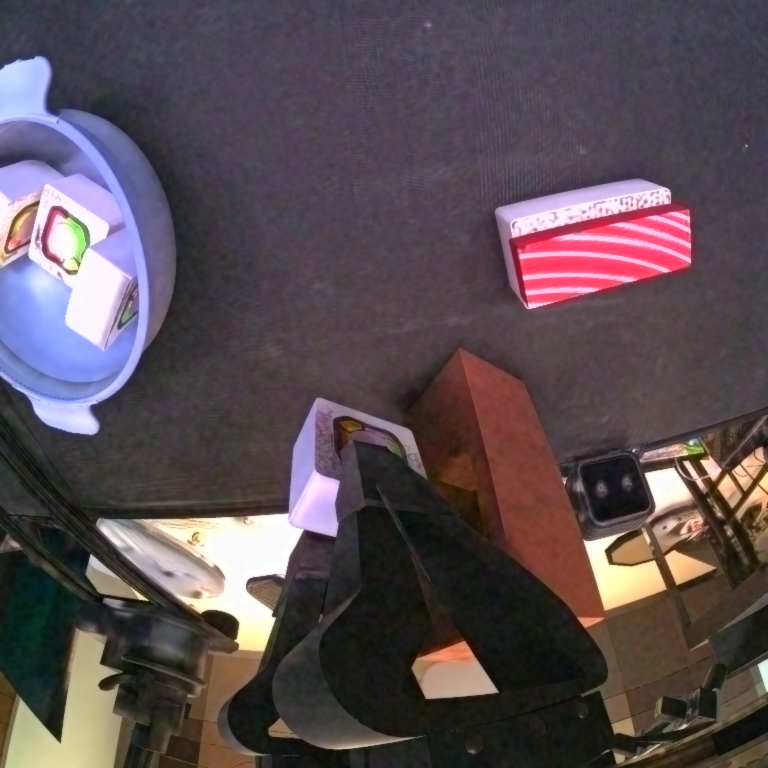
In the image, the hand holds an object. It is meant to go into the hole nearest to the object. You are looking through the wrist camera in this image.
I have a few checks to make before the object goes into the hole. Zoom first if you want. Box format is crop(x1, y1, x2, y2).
crop(280, 400, 540, 660)
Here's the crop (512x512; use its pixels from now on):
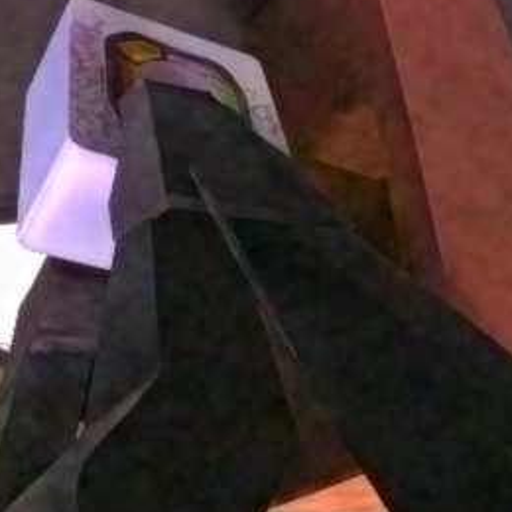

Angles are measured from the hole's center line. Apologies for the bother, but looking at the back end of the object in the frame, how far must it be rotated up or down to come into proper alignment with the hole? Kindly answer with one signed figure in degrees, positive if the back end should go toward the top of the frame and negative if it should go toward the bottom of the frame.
+3°

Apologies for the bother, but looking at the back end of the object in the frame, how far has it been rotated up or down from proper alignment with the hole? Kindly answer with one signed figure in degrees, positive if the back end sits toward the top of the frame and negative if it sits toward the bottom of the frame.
-3°

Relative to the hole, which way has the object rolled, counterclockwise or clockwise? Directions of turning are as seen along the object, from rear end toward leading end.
Counterclockwise

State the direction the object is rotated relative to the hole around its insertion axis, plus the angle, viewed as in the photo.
counterclockwise, 12°

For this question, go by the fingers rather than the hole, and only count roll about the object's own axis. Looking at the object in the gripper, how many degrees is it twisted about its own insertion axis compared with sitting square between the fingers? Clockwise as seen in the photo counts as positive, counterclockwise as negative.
-6°

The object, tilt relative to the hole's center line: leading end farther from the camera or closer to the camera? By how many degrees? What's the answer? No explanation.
0°
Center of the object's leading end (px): (249, 171)
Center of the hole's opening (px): (341, 204)
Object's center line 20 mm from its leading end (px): (142, 140)
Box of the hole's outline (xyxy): [294, 80, 403, 333]
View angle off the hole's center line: 56°
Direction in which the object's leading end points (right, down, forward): [0.88, 0.34, 0.32]
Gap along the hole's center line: 19 mm
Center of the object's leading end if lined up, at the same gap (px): (253, 175)
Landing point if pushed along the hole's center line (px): (337, 199)
